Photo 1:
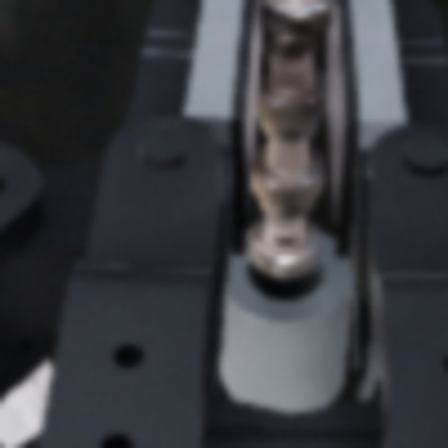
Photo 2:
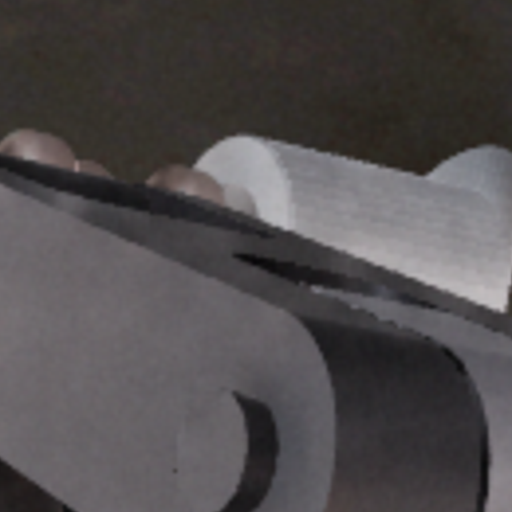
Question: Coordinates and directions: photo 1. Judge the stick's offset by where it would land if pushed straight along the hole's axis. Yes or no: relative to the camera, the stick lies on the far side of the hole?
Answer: Yes
